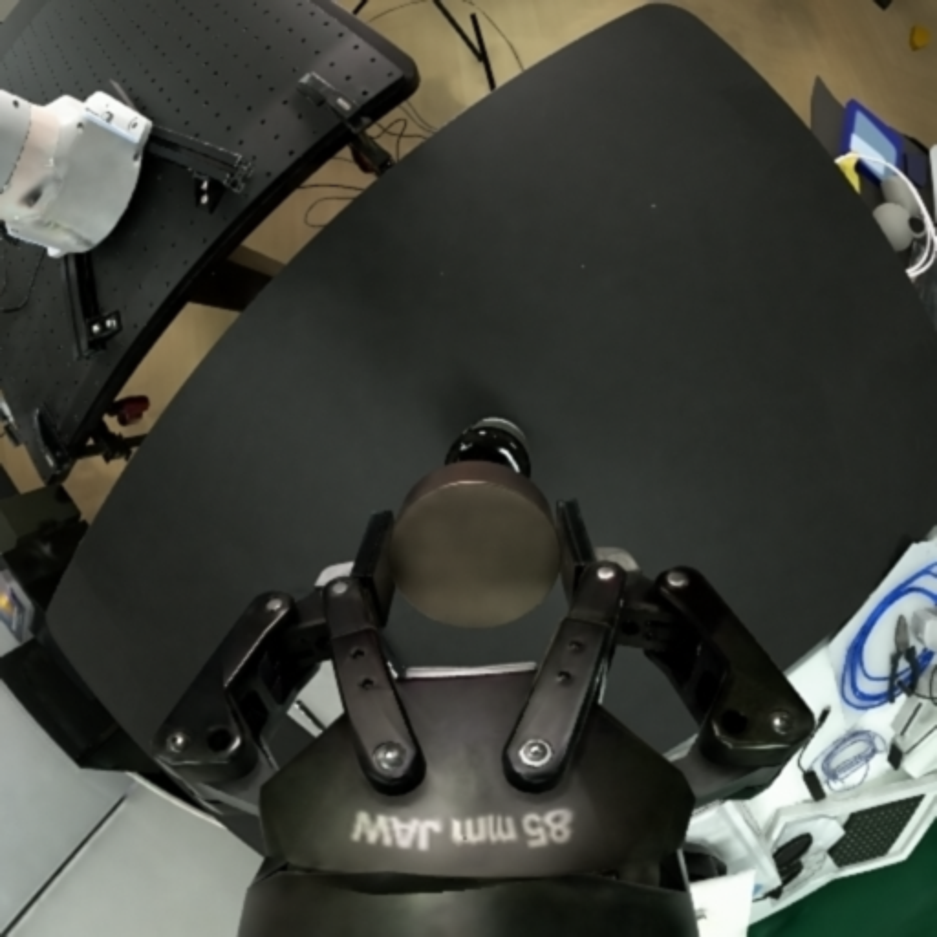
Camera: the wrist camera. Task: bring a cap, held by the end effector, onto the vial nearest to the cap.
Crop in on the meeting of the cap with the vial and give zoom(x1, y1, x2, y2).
zoom(260, 260, 630, 630)
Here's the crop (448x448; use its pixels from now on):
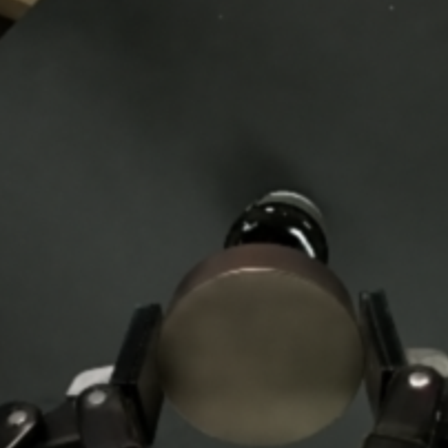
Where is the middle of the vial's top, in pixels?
(271, 264)
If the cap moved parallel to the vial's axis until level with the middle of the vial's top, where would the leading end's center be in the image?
(289, 240)
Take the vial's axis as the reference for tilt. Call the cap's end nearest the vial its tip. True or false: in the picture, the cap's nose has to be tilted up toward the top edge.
False
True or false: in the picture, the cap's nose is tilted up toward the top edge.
True
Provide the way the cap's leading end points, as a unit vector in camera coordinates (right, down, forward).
[0.03, -0.37, 0.93]
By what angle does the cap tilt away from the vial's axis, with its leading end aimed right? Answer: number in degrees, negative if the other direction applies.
-4
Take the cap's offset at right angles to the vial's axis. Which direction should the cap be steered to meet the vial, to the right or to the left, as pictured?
It should be steered to the left.
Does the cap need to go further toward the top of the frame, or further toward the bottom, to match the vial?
Further toward the bottom
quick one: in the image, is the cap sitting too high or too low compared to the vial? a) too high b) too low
a
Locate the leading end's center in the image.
(261, 332)
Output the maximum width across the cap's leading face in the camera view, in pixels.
190
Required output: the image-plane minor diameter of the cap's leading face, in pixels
165
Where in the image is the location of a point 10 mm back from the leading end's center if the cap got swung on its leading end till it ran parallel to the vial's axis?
(257, 344)
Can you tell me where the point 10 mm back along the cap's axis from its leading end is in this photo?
(260, 351)
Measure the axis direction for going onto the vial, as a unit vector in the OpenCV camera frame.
[0.11, -0.18, 0.98]
